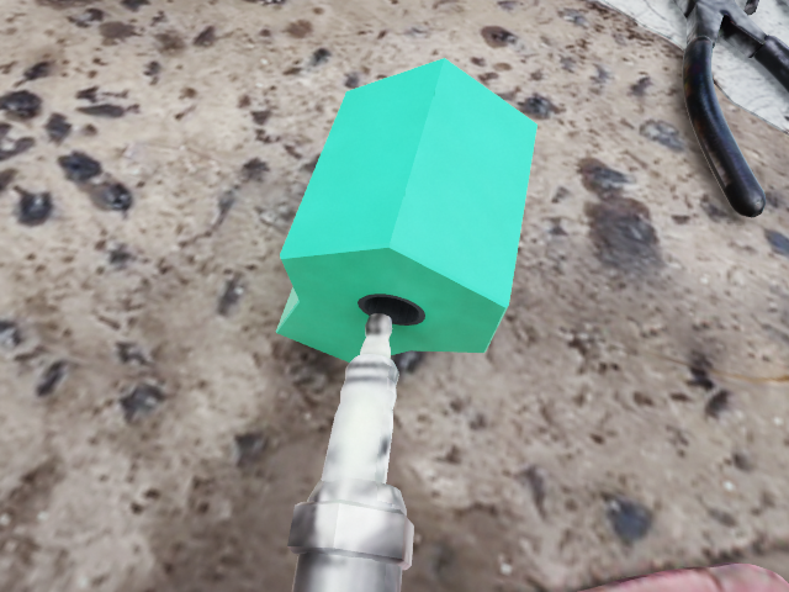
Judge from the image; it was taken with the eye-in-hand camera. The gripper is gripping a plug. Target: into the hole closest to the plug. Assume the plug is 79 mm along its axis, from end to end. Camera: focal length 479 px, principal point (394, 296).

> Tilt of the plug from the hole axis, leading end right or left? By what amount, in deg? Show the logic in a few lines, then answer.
Leading end at (379, 319)
30 mm back along its center line: (358, 459)
If it were straight, that would be at (340, 459)
The difference has a component of 17.0 px right
At about 5.33 px/mm, that's 17.0 / 5.33 = 3.2 mm
Its rear end leans asin(3.2 / 30) = 6° that way, so its leading end points left
Answer: 6° left

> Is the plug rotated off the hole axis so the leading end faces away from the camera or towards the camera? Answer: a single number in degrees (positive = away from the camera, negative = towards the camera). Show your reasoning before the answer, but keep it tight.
If it were straight, the plug would be seen about 68° from end-on
It's seen about 60° from end-on
Its rear end leans 68 - 60 = 8° towards the camera, so its leading end points away from the camera
Answer: 8

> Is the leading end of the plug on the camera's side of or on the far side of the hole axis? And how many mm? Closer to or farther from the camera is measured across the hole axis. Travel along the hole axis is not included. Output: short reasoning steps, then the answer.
Leading end at (379, 319), hole at (391, 310)
Gap along the axis ≈ 2.7 mm
Pushed straight in, it lands at (382, 308)
Its miss has a component of 0.7 px away from the camera
Scale that way ≈ 1.79 px/mm
Offset = 0.7 / 1.79 = 0.4 mm
Answer: 0.4 mm to the far side
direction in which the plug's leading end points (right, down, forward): [0.12, -0.83, 0.55]
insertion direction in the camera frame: [0.24, -0.87, 0.42]
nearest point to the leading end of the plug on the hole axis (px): (388, 321)
